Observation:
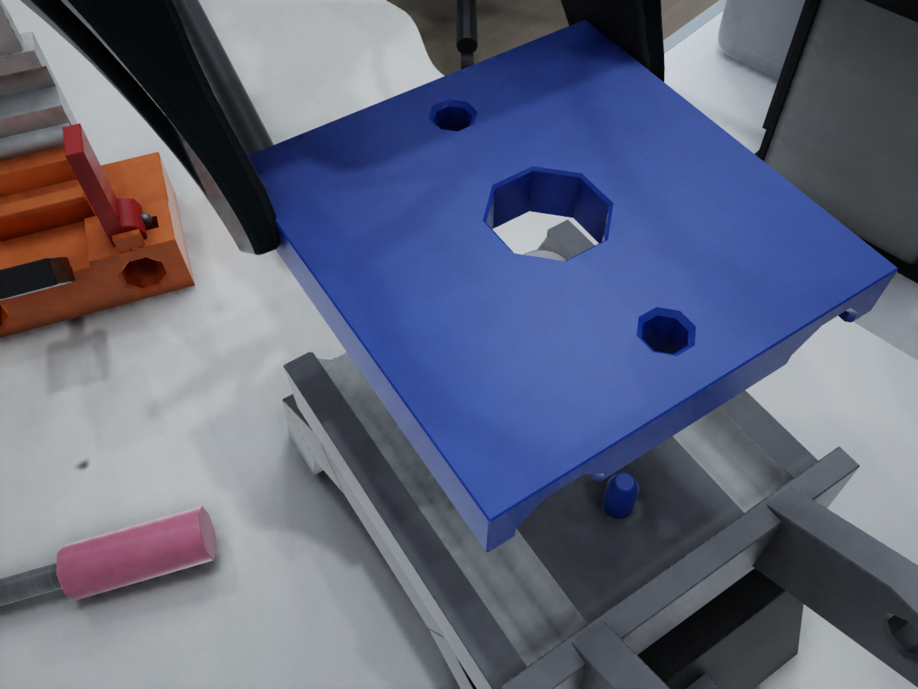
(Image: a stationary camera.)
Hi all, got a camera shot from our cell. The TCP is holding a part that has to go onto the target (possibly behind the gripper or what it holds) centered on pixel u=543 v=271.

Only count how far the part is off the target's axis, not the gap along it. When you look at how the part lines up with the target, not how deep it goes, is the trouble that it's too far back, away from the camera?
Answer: Yes
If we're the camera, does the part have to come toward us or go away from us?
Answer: toward us
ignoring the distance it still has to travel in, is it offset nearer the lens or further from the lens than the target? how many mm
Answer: further from the lens, 2.7 mm
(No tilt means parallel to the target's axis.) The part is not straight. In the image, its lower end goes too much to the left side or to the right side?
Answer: left
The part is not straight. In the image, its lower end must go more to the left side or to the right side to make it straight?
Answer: right
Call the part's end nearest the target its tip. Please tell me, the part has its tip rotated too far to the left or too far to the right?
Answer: Too far to the left.
